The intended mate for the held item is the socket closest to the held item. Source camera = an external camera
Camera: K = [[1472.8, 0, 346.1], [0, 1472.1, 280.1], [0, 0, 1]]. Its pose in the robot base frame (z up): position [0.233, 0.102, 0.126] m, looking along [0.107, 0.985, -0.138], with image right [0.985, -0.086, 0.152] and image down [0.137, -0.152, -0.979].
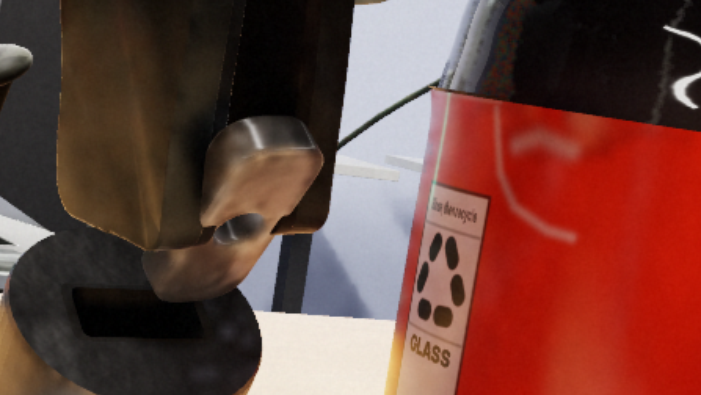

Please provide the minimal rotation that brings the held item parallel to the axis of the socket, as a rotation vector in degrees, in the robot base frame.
[-6, -7, -2]
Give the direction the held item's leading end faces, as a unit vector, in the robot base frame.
[-0.31, 0.58, -0.75]
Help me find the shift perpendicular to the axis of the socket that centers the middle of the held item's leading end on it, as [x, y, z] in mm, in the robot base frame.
[-3.8, -3.7, -1.3]
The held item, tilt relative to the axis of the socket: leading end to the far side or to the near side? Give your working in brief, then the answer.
If it were straight, the held item would be seen about 51° from end-on
It's seen about 46° from end-on
Its tail end leans 51 - 46 = 5° to the near side, so its leading end points to the far side
Answer: Far side
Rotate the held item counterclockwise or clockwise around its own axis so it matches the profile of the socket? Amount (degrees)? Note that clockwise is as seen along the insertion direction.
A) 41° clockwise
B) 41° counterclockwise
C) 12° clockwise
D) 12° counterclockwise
C
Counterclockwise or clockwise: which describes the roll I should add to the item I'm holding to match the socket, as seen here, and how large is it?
Clockwise, 12°.
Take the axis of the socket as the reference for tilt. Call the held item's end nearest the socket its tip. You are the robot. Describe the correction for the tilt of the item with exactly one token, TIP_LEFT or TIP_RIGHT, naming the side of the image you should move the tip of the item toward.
TIP_RIGHT
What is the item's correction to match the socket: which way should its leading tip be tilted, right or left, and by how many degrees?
Right, 8 degrees
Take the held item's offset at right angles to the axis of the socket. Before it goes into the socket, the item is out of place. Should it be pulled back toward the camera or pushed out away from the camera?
Pulled back
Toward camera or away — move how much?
4.4 mm toward the camera.
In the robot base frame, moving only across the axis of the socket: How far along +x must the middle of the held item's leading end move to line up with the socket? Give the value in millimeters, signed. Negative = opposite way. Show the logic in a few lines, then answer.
Move right ≈ -3.3 mm, along [0.97, -0.03, -0.24]
Move to the far side ≈ -4.4 mm, along [0.14, 0.87, 0.48]
x: -3.3 × 0.97 + -4.4 × 0.14 = -3.8 mm
Answer: -3.8
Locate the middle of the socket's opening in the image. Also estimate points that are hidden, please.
(138, 313)
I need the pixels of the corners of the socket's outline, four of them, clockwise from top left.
(69, 286), (189, 291), (207, 339), (84, 336)
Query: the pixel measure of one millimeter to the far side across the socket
5.9
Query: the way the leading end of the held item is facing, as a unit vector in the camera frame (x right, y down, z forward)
[-0.47, 0.61, 0.64]
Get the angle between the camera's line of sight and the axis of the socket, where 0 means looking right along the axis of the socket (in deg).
50°
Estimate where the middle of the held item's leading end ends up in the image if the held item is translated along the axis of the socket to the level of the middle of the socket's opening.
(175, 300)
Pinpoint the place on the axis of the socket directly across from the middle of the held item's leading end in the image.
(144, 297)
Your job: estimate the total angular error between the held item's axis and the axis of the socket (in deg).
10°
